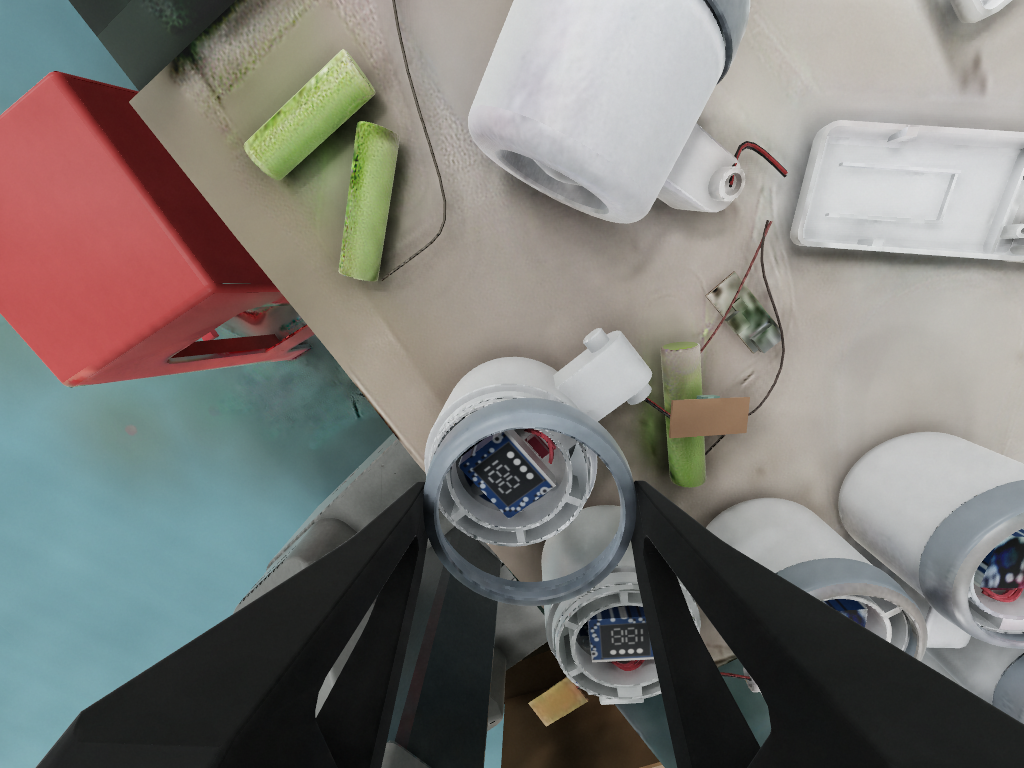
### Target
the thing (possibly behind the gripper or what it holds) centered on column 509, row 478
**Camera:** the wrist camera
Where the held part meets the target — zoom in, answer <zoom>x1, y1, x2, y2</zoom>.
<zoom>320, 220, 730, 630</zoom>
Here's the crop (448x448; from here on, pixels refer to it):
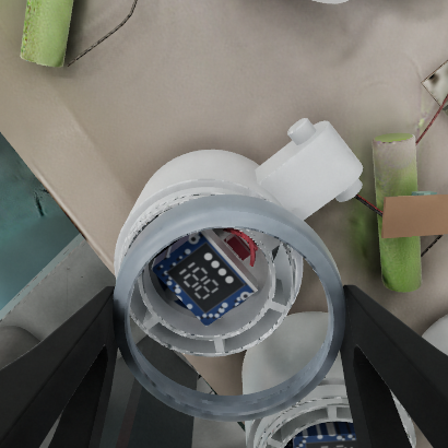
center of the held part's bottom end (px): [227, 302]
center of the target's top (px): [206, 282]
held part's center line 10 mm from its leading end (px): [228, 322]
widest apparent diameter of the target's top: 178 px
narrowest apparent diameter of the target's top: 159 px
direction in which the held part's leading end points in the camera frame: [0.03, -0.21, 0.98]
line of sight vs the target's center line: 29.6 degrees
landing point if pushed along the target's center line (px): [227, 284]
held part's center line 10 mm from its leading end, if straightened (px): [228, 324]
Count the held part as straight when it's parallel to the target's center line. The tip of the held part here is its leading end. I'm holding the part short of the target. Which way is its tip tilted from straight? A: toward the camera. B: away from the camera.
B
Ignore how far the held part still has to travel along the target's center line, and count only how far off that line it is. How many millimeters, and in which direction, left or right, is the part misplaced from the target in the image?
6.1 mm, right
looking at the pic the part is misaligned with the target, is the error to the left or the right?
to the right
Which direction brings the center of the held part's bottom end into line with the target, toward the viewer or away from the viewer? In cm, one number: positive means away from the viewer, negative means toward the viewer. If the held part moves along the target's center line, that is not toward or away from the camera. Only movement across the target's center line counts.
-0.02
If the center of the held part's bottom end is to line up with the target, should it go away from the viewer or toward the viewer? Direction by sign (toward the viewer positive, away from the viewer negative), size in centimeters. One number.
0.02
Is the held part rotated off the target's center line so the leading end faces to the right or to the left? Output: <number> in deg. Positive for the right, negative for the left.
-0.1
